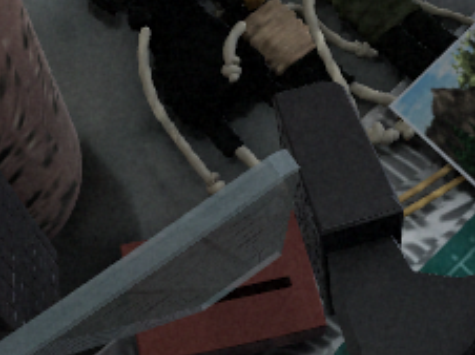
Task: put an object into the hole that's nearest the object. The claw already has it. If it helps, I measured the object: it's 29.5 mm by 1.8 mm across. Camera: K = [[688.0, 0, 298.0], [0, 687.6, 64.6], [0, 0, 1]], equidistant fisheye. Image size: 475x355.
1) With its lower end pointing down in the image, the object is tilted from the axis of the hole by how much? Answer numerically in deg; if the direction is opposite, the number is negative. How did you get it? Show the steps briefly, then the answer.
Lower end at (241, 280)
50 mm back along its center line: (231, 279)
If it were straight, that would be at (232, 234)
The difference has a component of 44.3 px down in the image
At about 3.97 px/mm, that's 44.3 / 3.97 = 11.2 mm
Its upper end leans asin(11.2 / 50) = 13° that way, so its lower end points up in the image
Final answer: -13
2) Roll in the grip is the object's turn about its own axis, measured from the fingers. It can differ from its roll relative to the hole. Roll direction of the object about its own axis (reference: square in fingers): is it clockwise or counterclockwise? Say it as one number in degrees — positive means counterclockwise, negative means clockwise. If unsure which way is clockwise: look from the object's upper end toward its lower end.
21
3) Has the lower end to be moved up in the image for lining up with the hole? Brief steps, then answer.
Lower end at (241, 280), hole at (242, 291)
Gap along the axis ≈ 5.3 mm
Pushed straight in, it lands at (241, 284)
Its miss has a component of 7.2 px up in the image
Scale that way ≈ 3.03 px/mm
Offset = 7.2 / 3.03 = 2.4 mm
Final answer: No
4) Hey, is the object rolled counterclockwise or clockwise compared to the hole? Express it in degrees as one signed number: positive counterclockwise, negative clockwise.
23
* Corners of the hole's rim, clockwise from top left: (193, 296), (289, 275), (292, 286), (195, 307)
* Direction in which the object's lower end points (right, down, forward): [-0.03, 0.31, 0.95]
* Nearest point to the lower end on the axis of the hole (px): (242, 288)
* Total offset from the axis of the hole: 2.4 mm
